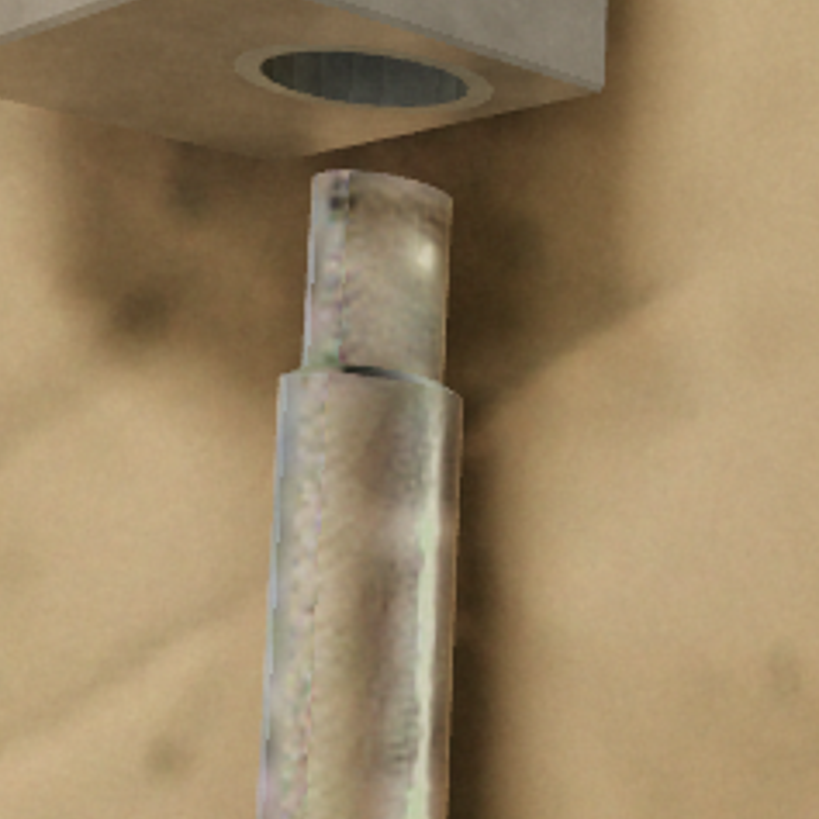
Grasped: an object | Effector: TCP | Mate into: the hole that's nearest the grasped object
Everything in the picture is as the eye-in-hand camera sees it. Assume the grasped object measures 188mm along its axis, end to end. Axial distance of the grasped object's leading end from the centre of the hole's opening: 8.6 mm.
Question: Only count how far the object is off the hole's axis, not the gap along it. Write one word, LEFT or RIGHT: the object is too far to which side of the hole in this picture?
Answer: RIGHT
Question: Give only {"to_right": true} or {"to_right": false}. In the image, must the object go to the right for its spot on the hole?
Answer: {"to_right": false}
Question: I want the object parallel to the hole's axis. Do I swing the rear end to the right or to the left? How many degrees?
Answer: right, 1°
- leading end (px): (383, 187)
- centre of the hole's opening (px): (366, 80)
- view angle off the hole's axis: 75°
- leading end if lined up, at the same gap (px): (362, 186)
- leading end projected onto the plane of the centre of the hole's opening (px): (386, 80)
